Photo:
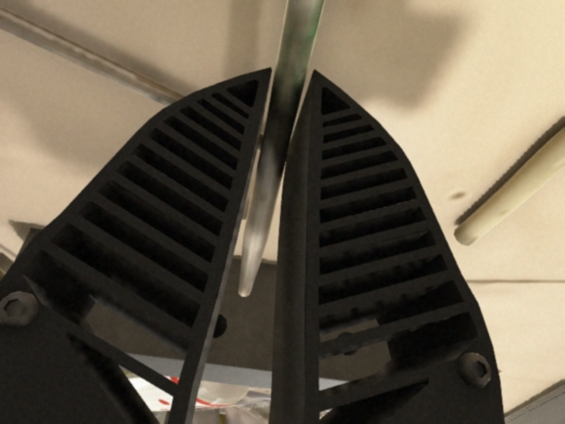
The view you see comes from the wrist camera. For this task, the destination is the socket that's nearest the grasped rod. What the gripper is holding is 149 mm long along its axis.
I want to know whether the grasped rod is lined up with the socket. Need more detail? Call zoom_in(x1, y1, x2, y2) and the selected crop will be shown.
zoom_in(160, 220, 310, 370)
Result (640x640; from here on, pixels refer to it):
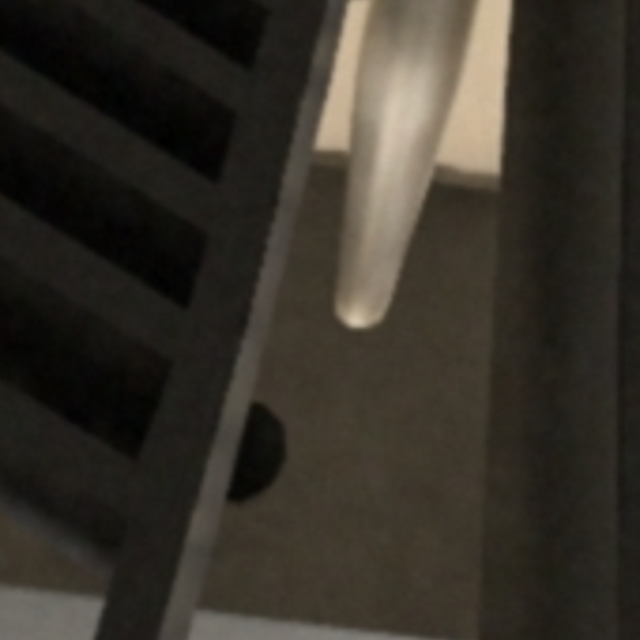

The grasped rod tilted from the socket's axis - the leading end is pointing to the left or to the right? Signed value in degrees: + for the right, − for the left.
0

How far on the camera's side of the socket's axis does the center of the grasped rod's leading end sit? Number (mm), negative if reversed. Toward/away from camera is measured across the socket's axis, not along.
-3.4

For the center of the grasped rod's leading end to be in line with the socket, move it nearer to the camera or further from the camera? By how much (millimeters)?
3.4 mm nearer

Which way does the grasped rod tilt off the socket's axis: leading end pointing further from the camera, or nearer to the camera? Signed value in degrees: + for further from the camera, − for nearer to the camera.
0

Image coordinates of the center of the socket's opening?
(235, 450)

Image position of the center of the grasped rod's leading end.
(361, 302)

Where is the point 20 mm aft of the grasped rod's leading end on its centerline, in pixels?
(385, 187)

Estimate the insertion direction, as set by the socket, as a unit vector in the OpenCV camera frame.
[-0.16, 0.54, 0.83]

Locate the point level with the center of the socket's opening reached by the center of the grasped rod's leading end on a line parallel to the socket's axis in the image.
(333, 425)
